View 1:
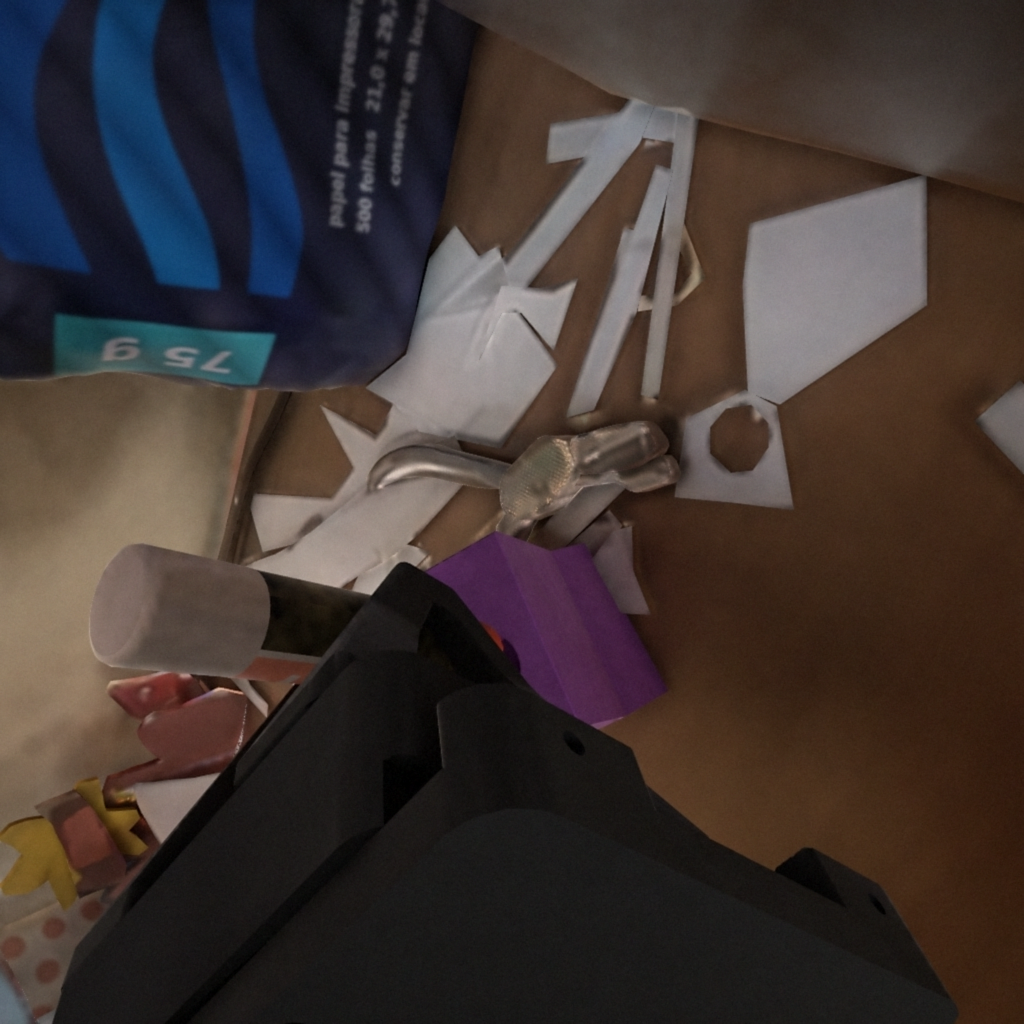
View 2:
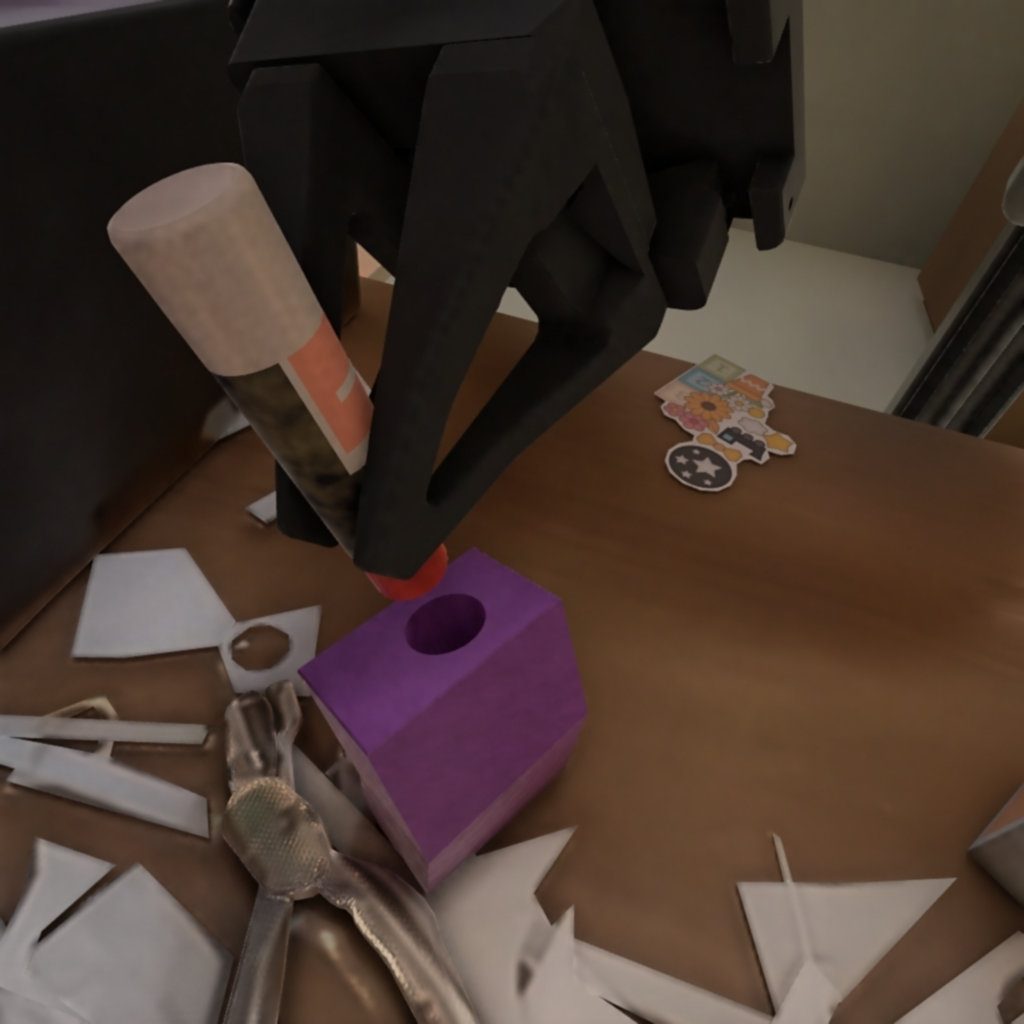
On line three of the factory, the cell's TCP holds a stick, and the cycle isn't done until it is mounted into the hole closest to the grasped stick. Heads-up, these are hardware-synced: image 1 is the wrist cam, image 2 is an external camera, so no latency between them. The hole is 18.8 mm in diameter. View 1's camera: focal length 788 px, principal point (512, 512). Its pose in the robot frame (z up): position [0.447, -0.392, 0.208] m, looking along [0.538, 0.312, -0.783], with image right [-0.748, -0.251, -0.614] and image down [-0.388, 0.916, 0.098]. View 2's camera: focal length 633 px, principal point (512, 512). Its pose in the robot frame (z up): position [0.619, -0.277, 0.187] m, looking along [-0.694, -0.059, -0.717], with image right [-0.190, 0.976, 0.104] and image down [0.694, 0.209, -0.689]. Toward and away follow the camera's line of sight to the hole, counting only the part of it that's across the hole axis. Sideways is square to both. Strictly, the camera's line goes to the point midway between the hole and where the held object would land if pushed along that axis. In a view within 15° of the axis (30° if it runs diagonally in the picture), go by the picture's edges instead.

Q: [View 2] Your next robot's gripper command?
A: Swing the stick's rear end 7° right and 14° away from the camera, pivoting on its leading end. Move the stick 2.4 mm right and 4.6 mm toward the camera. Then guide it straight in.
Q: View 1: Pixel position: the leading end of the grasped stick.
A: (476, 659)
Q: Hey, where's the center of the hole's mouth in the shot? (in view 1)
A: (484, 670)
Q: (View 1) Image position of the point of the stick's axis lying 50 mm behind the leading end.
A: (295, 630)
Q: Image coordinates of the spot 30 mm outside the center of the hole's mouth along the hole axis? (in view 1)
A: (424, 672)
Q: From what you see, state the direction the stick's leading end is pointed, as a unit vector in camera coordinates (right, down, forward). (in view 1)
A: [0.61, 0.24, 0.76]
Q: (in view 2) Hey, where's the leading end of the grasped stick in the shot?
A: (412, 569)
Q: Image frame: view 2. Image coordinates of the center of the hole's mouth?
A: (445, 622)
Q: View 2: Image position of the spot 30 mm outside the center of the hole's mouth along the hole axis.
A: (404, 516)
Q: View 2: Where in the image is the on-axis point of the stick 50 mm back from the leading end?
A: (302, 396)
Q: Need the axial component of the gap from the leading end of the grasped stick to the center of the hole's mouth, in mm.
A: 13.9 mm
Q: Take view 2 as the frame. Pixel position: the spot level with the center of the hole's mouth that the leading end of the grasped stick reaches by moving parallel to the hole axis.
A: (430, 614)
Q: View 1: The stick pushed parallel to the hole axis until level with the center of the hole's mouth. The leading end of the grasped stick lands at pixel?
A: (501, 659)
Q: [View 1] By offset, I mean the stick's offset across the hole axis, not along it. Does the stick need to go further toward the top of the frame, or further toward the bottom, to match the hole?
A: Further toward the bottom
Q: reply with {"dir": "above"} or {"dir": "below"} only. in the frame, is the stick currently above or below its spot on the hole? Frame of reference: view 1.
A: {"dir": "above"}
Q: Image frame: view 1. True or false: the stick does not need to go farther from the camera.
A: False
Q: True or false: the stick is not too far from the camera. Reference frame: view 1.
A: True
